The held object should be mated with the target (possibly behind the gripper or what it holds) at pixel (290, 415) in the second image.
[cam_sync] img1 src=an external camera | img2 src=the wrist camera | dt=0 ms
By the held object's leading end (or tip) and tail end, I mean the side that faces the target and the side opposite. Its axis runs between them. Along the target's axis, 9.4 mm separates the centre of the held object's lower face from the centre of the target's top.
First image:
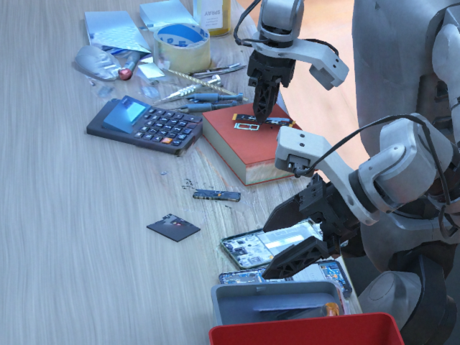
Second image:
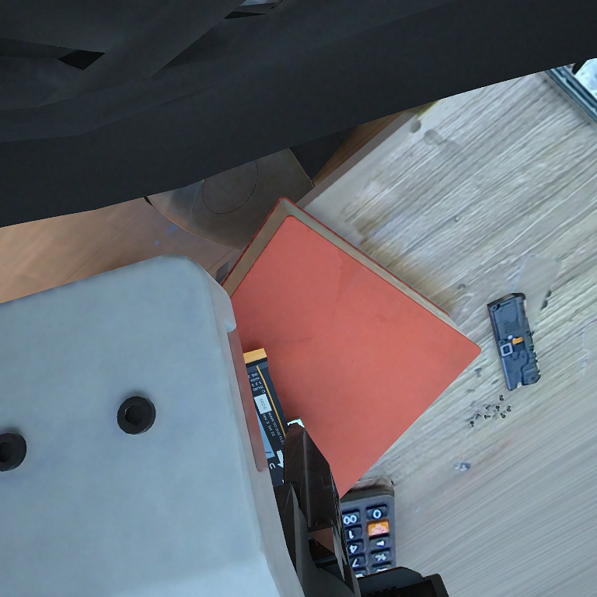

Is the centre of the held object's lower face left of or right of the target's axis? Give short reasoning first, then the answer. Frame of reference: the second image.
Leading end at (271, 430), target at (290, 415)
Gap along the axis ≈ 9.4 mm
Pushed straight on, it lands at (269, 416)
Its miss has a component of 20.9 px left
Scale that way ≈ 2.05 px/mm
Offset = 20.9 / 2.05 = 10.2 mm
=> Left

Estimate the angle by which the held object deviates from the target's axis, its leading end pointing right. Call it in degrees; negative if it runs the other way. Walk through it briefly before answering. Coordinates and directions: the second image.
Leading end at (271, 430)
10 mm back along its center line: (272, 445)
If it were straight, that would be at (272, 445)
The difference has a component of 0.2 px left
At about 2.24 px/mm, that's 0.2 / 2.24 = 0.1 mm
Its tail end leans asin(0.1 / 10) = 1° that way, so its leading end points right
=> +1

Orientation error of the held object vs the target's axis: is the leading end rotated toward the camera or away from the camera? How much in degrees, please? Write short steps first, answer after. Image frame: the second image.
If it were straight, the held object would be seen about 42° from end-on
It's seen about 41° from end-on
Its tail end leans 42 - 41 = 1° toward the camera, so its leading end points away from the camera
=> 1 degree away
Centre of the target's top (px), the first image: (259, 129)
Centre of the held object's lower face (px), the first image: (263, 121)
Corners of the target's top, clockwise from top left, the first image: (201, 112), (272, 98), (320, 147), (245, 164)
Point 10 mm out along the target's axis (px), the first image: (259, 123)
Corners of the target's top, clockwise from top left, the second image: (289, 212), (486, 348), (292, 550), (101, 479)
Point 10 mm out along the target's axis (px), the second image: (292, 429)
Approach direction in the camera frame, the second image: [-0.11, -0.42, 0.90]
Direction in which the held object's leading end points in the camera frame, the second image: [-0.10, -0.41, 0.90]
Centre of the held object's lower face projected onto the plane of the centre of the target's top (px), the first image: (263, 126)

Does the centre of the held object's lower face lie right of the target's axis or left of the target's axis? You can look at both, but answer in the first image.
Right

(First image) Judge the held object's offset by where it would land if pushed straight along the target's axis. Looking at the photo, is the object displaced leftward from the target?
No
